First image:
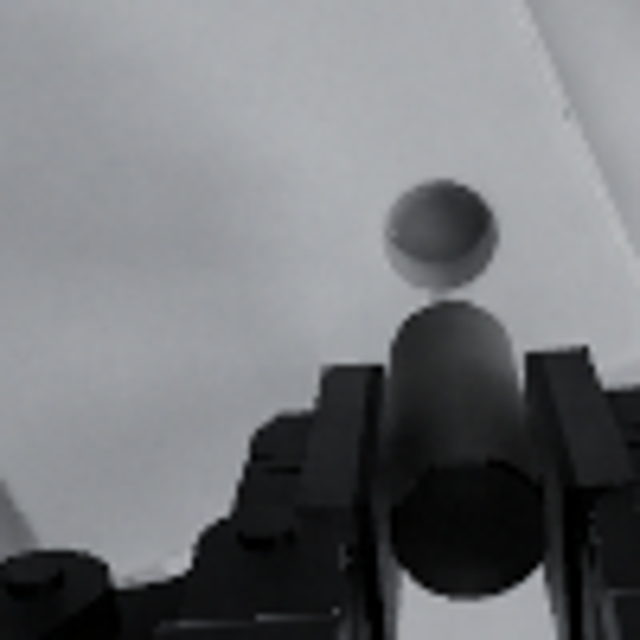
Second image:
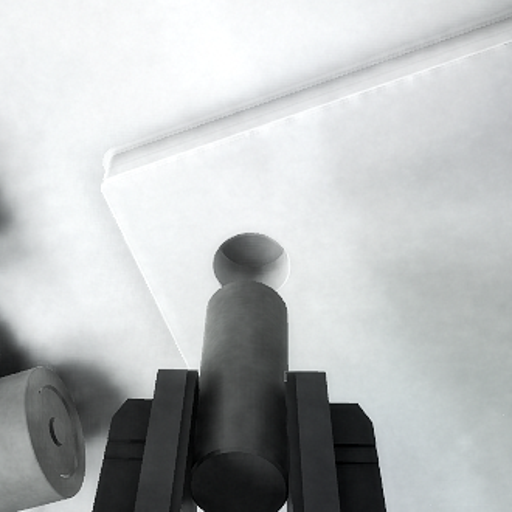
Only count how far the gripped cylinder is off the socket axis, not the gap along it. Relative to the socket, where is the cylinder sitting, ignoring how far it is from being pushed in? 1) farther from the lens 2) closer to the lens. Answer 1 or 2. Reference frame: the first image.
1
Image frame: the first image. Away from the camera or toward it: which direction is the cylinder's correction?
Toward the camera.
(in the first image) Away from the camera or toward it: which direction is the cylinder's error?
Away from the camera.
